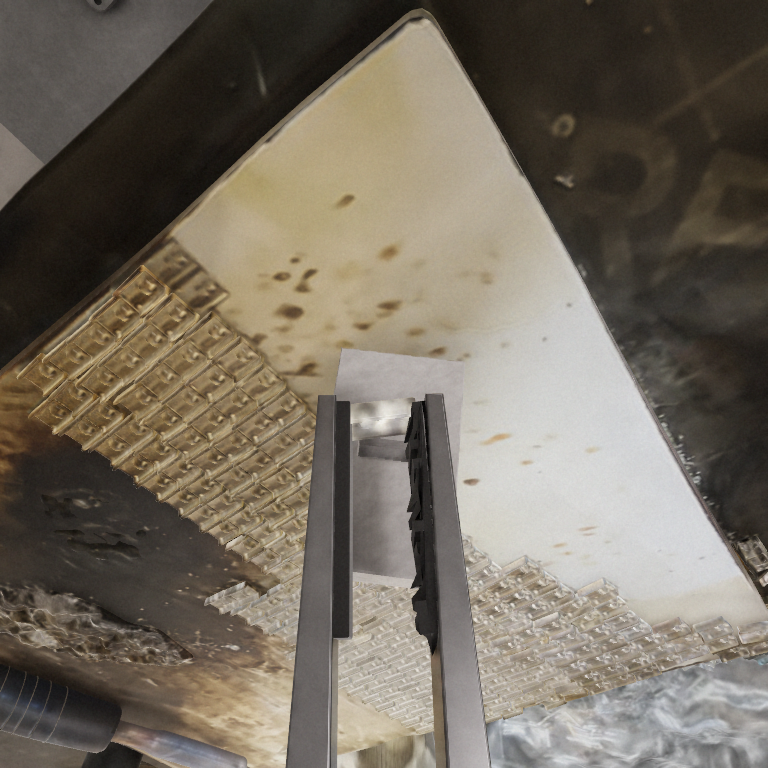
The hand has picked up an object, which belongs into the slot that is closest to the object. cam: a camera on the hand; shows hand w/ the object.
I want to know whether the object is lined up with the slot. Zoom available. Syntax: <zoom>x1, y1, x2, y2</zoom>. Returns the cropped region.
<zoom>310, 380, 460, 530</zoom>
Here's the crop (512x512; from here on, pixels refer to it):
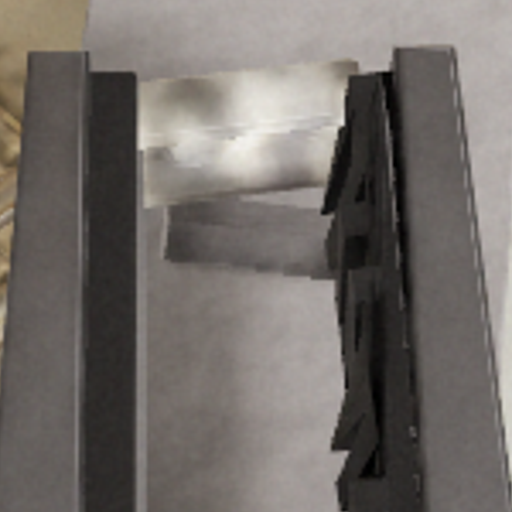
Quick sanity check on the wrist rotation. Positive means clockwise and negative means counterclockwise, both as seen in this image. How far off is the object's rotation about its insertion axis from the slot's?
-14°
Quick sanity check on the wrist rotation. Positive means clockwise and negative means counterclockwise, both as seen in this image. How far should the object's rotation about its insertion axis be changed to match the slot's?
14°
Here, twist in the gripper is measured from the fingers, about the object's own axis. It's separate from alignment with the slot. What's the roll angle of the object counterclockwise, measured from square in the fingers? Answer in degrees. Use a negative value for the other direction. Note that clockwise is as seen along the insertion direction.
6
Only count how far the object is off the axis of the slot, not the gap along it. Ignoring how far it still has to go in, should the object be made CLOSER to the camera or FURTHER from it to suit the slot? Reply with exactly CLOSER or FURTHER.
FURTHER
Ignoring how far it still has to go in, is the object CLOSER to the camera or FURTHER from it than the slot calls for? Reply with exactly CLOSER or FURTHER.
CLOSER
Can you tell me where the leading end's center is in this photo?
(240, 169)
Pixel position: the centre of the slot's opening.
(262, 236)
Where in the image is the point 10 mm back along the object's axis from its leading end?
(242, 116)
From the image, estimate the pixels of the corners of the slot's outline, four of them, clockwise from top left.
(168, 190), (366, 214), (359, 283), (158, 259)
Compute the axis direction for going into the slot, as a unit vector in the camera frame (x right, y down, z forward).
[-0.02, 0.42, 0.91]
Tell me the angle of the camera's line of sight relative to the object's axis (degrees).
20°
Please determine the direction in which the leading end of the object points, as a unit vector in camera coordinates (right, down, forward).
[-0.02, 0.42, 0.91]
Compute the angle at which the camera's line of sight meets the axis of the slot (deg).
19°
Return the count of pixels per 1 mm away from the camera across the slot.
10.9
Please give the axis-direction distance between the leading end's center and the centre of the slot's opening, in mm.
33.3 mm
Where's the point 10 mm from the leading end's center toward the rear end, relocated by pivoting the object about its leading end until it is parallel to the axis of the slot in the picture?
(242, 115)
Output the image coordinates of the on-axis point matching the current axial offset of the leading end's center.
(275, 88)
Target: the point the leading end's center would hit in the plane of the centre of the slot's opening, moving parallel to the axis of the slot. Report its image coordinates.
(233, 305)
